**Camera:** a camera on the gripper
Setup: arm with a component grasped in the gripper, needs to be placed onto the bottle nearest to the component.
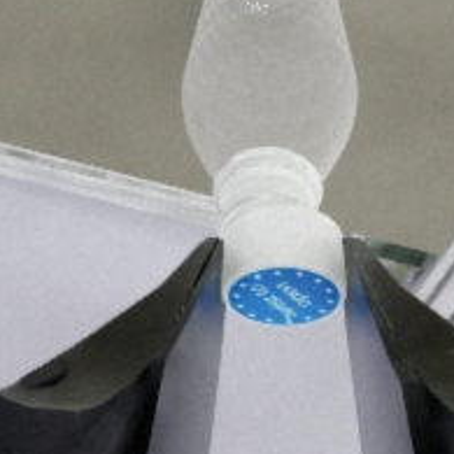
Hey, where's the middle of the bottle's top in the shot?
[266, 242]
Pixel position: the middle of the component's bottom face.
[283, 241]
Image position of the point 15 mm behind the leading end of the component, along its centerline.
[283, 296]
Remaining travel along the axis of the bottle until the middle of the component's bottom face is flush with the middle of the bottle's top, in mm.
5 mm
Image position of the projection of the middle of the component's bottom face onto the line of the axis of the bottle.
[266, 256]
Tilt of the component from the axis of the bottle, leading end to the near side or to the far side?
near side
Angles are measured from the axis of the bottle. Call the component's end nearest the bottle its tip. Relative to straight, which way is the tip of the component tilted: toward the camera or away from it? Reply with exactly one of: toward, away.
toward
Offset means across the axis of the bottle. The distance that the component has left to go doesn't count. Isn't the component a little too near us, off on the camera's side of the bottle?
Yes
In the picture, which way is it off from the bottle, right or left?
right
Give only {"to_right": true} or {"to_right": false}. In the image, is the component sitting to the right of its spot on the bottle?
{"to_right": true}
